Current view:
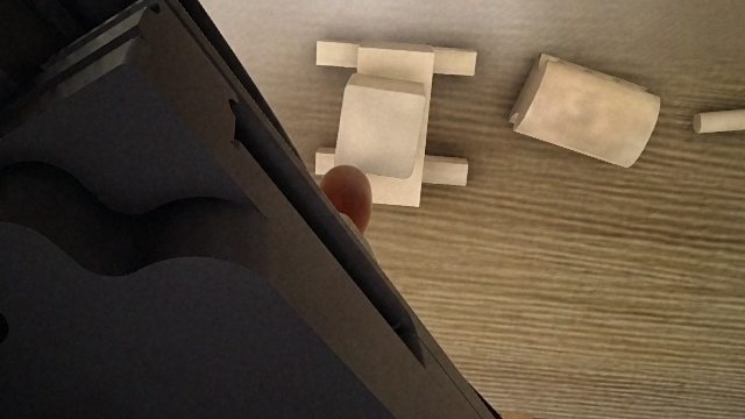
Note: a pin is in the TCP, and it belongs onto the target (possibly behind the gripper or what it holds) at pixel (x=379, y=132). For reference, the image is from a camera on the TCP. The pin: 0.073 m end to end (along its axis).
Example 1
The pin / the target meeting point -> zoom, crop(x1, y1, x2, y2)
crop(190, 0, 520, 330)
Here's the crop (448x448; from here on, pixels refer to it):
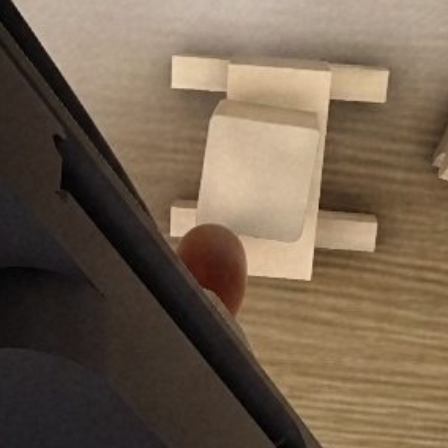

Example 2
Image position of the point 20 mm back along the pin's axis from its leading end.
x=206, y=283

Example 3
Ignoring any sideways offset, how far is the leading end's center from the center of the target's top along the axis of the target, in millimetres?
Hard to tell from nearly end-on: about 0 to 14 mm. A look from the side would settle it.

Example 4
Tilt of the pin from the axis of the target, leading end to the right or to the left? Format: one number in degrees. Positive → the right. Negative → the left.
-2

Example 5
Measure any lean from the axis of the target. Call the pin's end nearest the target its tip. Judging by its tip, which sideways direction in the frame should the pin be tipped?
Right

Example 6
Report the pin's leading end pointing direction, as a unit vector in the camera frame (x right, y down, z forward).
[0.02, -0.38, 0.92]

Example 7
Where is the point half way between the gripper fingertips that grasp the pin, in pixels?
x=173, y=335

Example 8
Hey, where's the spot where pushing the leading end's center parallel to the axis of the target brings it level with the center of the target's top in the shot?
x=214, y=242

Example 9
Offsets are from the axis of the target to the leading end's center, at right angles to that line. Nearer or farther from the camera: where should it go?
nearer

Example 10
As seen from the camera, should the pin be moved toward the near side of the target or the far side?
near

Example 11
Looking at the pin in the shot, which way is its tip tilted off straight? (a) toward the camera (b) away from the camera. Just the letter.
a

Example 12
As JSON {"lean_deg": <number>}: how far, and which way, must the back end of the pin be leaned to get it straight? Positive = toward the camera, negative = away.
{"lean_deg": 2}

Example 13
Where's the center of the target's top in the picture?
x=256, y=179

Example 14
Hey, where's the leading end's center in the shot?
x=211, y=253
